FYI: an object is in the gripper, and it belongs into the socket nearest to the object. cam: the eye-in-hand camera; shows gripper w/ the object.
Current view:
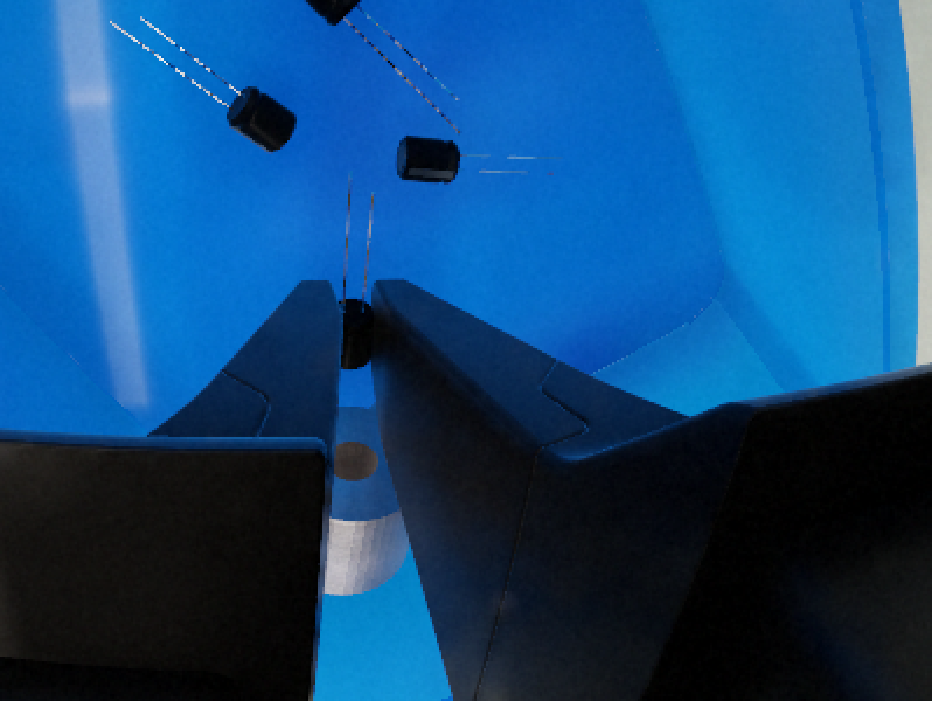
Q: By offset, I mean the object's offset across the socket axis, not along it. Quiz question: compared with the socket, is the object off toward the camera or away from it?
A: Away from it

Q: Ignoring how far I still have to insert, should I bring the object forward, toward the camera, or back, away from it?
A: I should bring it forward.

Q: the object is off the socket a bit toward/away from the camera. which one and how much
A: away, 5.2 mm

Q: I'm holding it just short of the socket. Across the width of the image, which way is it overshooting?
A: To the left.
